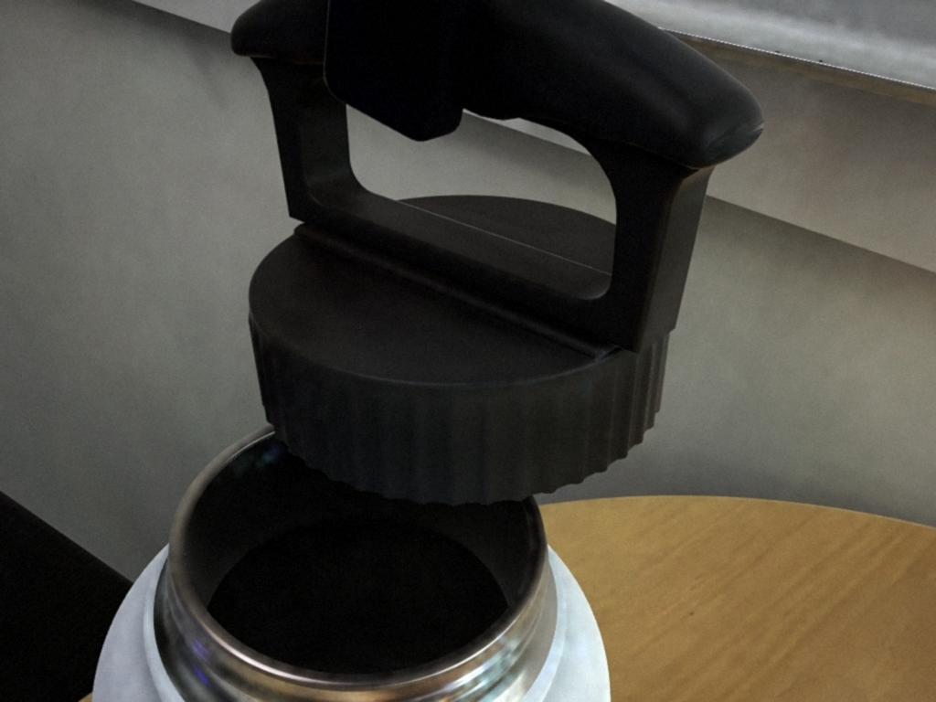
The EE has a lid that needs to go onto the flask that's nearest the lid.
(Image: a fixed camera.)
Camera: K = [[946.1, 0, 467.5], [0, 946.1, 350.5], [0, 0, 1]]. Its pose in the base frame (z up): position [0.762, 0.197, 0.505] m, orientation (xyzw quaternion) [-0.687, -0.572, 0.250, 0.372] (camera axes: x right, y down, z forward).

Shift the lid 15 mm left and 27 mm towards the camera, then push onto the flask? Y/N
No. Swing the lid's rear end 5 deg right and 6 deg towards the camera, pivoting on its leading end. Then make that move, and slide it straight on.
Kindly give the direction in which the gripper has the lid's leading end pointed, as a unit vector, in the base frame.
[0.12, 0.07, -0.99]
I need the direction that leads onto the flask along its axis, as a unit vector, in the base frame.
[0.00, 0.00, -1.00]
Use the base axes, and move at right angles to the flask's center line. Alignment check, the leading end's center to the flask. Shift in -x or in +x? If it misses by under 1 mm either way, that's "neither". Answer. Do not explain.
+x
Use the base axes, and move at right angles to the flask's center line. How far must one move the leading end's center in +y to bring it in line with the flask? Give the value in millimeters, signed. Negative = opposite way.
-21
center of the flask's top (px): [360, 523]
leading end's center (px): [462, 378]
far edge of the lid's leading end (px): [463, 287]
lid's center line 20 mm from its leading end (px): [461, 274]
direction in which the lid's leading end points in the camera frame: [0.01, 0.86, 0.52]
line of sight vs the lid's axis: 57 deg
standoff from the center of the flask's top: 9 mm
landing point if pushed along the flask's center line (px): [458, 417]
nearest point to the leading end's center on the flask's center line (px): [361, 482]
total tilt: 8 deg
